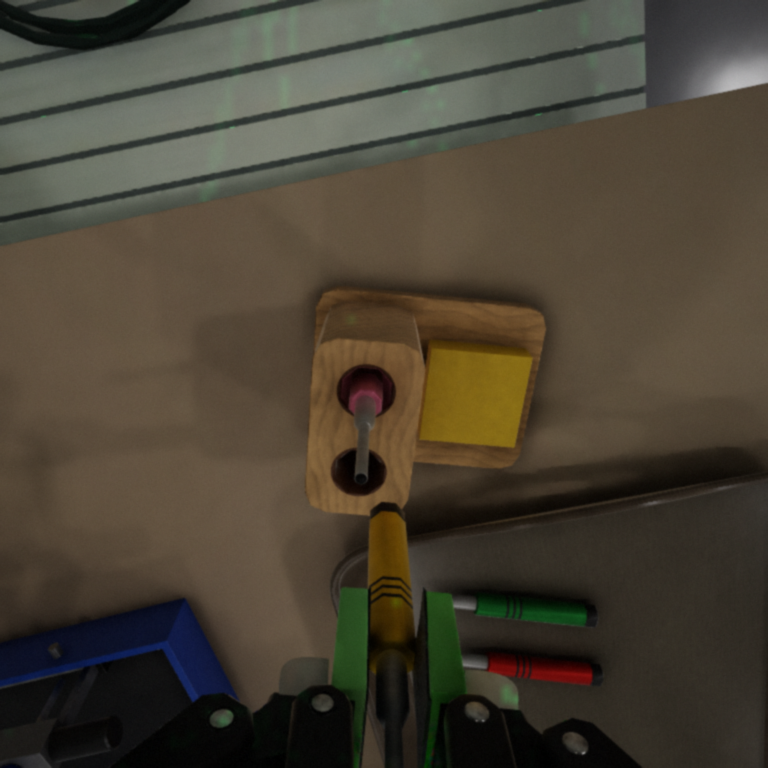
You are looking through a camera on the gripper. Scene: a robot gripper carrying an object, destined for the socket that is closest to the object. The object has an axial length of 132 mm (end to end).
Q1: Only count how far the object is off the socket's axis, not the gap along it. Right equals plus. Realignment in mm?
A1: -12 mm

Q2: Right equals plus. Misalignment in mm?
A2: 12 mm

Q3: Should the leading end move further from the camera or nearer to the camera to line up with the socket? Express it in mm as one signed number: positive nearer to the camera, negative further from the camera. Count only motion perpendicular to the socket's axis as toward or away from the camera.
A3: -1

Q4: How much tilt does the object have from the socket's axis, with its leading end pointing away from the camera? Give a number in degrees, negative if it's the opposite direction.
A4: 5

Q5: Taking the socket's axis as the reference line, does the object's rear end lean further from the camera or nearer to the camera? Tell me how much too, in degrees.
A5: 5° nearer

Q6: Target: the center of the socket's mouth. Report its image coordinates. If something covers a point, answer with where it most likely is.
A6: (358, 472)

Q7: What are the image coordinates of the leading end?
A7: (386, 516)

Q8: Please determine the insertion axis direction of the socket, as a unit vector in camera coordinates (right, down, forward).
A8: [0.00, -0.37, 0.93]

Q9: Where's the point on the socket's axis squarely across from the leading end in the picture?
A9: (355, 516)

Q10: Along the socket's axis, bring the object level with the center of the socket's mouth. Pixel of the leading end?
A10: (386, 471)
